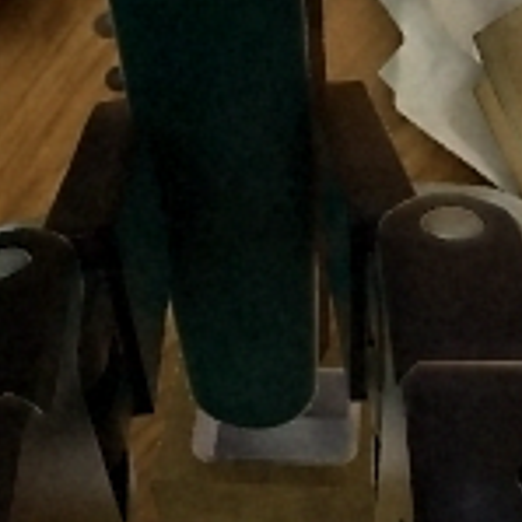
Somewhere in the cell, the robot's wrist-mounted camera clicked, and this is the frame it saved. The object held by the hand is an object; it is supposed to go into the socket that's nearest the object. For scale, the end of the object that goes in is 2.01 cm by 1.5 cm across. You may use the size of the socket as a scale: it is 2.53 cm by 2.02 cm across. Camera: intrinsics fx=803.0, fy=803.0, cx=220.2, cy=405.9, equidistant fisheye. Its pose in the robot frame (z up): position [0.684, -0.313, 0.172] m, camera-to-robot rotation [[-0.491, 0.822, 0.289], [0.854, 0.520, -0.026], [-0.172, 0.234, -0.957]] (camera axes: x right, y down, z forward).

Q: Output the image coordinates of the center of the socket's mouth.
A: (277, 413)
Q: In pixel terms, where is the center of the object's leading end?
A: (258, 399)
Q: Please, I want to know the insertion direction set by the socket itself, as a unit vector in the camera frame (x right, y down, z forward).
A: [0.11, 0.68, 0.72]
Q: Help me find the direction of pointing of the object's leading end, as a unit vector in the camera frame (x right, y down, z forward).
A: [0.11, 0.62, 0.77]
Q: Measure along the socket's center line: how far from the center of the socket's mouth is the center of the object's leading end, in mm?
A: 4.1 mm
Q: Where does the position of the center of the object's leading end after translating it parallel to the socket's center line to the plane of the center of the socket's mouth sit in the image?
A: (260, 416)
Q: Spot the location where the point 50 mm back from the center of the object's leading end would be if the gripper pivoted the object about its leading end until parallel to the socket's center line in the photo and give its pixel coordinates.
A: (228, 126)
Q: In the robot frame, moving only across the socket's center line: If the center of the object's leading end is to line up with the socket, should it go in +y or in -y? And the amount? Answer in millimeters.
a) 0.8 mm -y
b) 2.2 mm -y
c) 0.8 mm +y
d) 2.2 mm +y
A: d
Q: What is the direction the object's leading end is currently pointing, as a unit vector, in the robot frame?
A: [0.68, 0.40, -0.61]
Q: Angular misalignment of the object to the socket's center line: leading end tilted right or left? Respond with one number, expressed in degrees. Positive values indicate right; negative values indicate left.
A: 0.6
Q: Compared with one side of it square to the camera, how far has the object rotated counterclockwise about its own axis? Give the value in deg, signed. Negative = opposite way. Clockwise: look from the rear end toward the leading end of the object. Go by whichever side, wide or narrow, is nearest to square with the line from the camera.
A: -8.9
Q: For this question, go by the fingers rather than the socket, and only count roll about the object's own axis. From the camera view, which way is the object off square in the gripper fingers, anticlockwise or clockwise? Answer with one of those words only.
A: clockwise
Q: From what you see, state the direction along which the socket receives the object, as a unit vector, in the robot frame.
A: [0.72, 0.43, -0.55]
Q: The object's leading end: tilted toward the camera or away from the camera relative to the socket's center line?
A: Away
